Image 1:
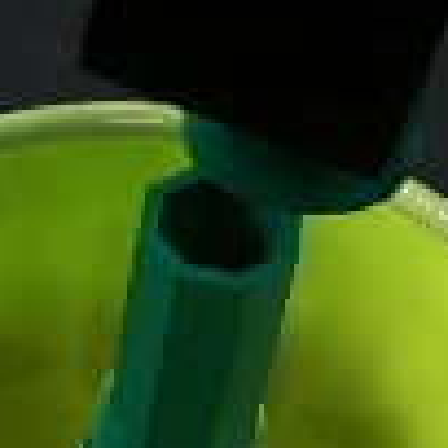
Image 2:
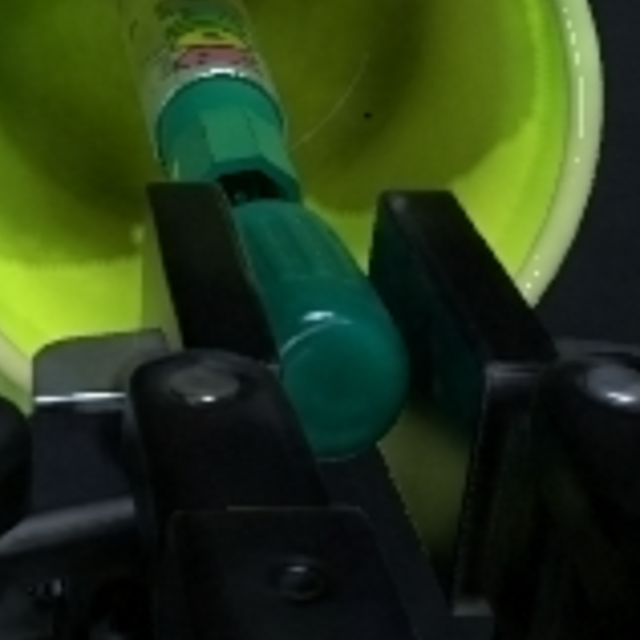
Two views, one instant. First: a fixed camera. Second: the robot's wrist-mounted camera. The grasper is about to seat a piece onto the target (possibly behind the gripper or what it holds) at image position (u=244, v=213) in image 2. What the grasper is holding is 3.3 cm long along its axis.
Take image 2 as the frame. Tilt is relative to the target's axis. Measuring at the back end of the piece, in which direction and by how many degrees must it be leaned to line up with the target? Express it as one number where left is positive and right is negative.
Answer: +4°
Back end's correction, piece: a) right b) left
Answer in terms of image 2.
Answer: b
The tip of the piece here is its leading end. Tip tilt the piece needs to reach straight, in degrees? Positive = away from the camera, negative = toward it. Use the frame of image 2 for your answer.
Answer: -3°
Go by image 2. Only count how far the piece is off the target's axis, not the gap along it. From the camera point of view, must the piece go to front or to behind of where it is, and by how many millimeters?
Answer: To front, 5 mm
